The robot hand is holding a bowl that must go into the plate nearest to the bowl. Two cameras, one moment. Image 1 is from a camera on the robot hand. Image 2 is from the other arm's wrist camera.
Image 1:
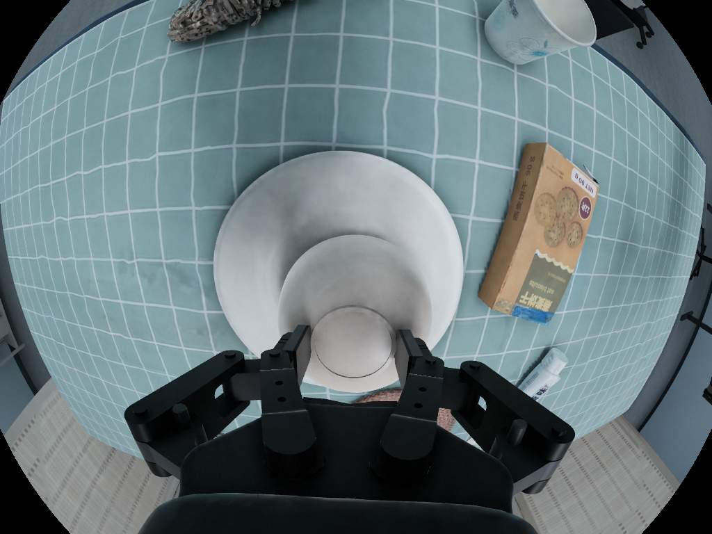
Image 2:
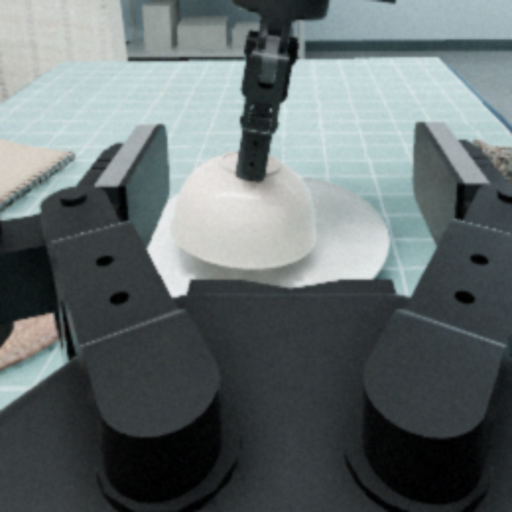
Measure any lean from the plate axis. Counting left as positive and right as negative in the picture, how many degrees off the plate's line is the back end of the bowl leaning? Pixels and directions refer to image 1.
4°
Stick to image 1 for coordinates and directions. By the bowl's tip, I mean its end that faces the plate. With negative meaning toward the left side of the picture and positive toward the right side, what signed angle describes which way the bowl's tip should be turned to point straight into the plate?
-4°
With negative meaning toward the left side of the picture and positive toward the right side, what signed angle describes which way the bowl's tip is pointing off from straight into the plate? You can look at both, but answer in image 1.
+4°
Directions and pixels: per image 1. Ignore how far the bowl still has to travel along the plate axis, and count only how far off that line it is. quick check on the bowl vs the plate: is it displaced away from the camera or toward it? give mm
away from the camera, 16.9 mm
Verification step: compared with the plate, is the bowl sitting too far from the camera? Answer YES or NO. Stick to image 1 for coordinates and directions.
YES
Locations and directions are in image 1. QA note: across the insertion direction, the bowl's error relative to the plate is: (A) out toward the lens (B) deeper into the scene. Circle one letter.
B
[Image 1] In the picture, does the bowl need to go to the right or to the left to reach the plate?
It needs to go to the left.
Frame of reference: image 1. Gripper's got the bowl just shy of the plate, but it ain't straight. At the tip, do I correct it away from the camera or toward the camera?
Toward
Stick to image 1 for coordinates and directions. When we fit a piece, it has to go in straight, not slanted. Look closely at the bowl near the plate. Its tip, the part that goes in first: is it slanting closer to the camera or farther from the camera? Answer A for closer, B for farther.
B
